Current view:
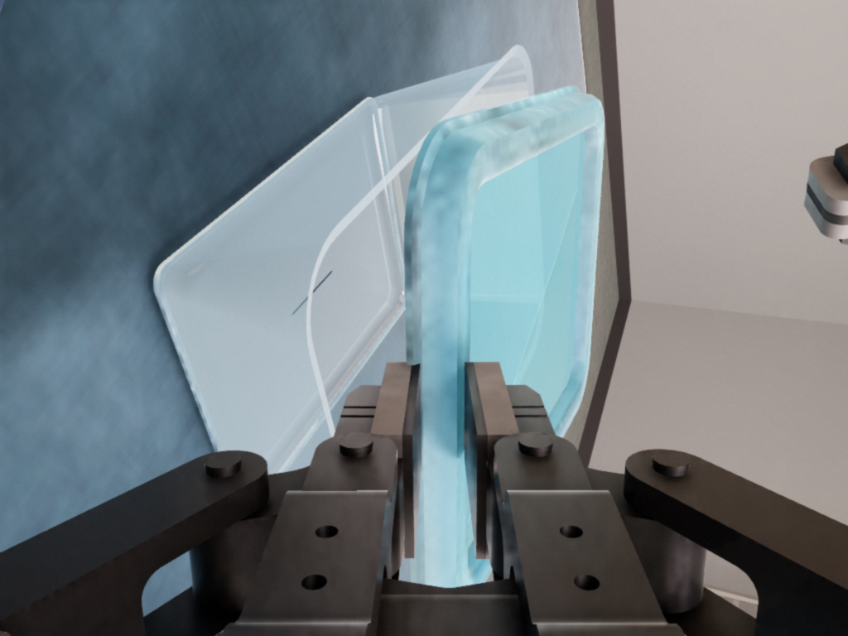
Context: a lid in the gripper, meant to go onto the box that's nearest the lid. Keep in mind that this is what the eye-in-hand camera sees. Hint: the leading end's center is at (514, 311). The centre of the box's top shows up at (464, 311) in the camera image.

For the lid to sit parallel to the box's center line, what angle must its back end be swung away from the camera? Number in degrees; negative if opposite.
-1
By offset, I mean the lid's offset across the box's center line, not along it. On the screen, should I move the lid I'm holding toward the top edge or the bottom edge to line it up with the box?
bottom
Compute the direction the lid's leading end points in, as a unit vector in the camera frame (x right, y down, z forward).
[-0.92, -0.12, 0.37]
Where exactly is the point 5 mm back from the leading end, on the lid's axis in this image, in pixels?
(531, 313)
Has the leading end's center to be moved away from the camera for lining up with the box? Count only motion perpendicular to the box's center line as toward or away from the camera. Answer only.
no
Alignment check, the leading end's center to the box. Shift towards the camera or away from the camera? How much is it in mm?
9 mm towards
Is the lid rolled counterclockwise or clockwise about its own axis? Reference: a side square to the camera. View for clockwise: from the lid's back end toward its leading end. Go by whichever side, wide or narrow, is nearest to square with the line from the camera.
counterclockwise
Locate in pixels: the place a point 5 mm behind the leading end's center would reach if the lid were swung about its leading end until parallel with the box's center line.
(531, 313)
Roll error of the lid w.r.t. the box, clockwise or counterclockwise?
clockwise
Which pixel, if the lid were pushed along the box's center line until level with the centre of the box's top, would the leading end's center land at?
(477, 306)
